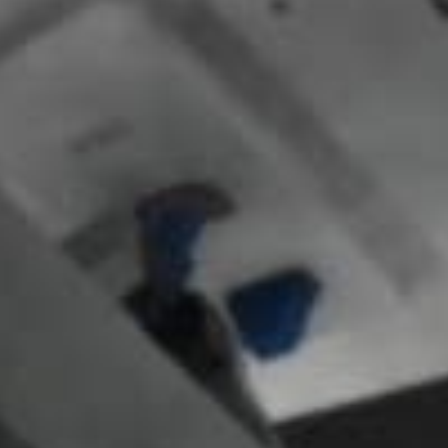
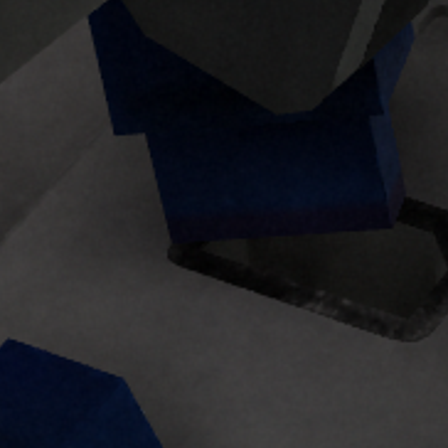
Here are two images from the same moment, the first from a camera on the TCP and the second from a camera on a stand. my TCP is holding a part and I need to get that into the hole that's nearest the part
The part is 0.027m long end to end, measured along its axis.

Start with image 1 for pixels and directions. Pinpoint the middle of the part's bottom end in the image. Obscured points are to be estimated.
x=169, y=225
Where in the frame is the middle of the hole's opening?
x=181, y=210
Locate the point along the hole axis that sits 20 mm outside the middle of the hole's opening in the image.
x=172, y=285
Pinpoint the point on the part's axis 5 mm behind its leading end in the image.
x=161, y=242
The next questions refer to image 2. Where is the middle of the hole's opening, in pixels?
x=333, y=245
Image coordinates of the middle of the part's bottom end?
x=291, y=211
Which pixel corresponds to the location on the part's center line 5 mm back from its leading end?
x=280, y=156
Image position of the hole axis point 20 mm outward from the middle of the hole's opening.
x=312, y=46
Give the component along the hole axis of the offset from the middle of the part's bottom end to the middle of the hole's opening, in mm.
2.6
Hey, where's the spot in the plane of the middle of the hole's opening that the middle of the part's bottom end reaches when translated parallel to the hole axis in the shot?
x=294, y=236
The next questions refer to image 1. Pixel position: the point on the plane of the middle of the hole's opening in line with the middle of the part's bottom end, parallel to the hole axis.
x=171, y=215
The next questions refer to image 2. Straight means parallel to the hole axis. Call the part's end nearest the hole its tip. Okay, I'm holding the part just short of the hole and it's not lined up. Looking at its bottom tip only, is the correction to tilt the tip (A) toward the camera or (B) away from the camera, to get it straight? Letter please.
B
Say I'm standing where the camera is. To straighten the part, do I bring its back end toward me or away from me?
Toward
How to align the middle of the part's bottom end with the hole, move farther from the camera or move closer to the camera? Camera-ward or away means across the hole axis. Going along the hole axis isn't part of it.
closer
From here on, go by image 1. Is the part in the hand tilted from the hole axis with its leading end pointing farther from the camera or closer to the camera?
closer
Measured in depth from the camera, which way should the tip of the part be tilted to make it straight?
Away from the camera
